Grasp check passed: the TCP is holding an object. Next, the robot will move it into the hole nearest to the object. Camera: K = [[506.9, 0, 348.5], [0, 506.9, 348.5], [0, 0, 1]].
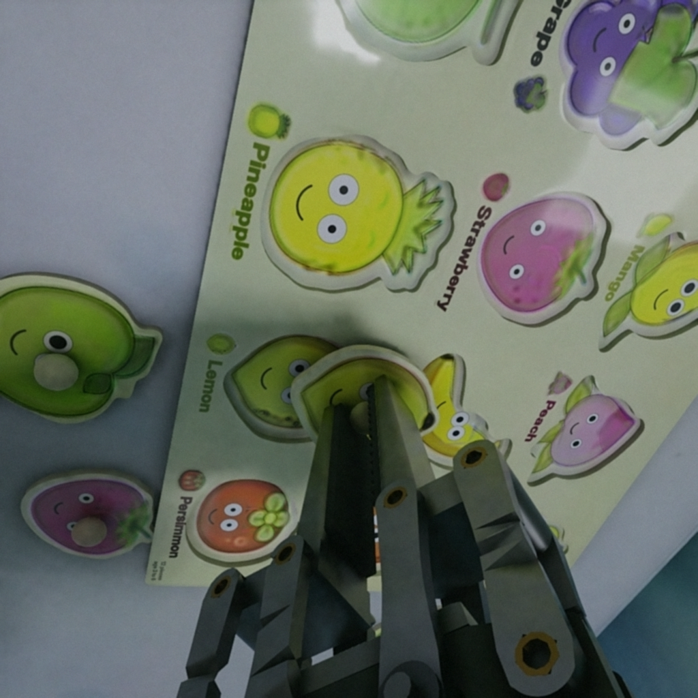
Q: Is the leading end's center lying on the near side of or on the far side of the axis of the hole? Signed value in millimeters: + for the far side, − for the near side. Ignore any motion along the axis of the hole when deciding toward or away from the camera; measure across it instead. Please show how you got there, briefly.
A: Leading end at (365, 403), hole at (301, 392)
Gap along the axis ≈ 9.4 mm
Pushed straight in, it lands at (360, 388)
Its miss has a component of 11.3 px to the far side
Scale that way ≈ 2.08 px/mm
Offset = 11.3 / 2.08 = 5.4 mm
Final answer: 5.4
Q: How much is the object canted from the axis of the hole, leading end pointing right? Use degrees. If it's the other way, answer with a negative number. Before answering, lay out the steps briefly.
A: Leading end at (365, 403)
10 mm back along its center line: (367, 419)
If it were straight, that would be at (371, 419)
The difference has a component of 3.5 px left
At about 2.79 px/mm, that's 3.5 / 2.79 = 1.3 mm
Its back end leans asin(1.3 / 10) = 7° that way, so its leading end points right
Final answer: 7
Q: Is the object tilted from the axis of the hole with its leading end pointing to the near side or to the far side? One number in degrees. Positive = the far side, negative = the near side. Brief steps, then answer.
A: Leading end at (365, 403)
10 mm back along its center line: (367, 419)
If it were straight, that would be at (371, 419)
The difference has a component of 1.6 px to the near side
At about 2.14 px/mm, that's 1.6 / 2.14 = 0.7 mm
Its back end leans asin(0.7 / 10) = 4° that way, so its leading end points to the far side
Final answer: 4
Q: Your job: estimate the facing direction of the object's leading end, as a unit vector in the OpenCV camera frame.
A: [-0.04, -0.47, 0.88]
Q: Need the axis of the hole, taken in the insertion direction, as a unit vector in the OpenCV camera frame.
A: [-0.18, -0.51, 0.84]
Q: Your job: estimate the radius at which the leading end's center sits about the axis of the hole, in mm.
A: 23.1 mm
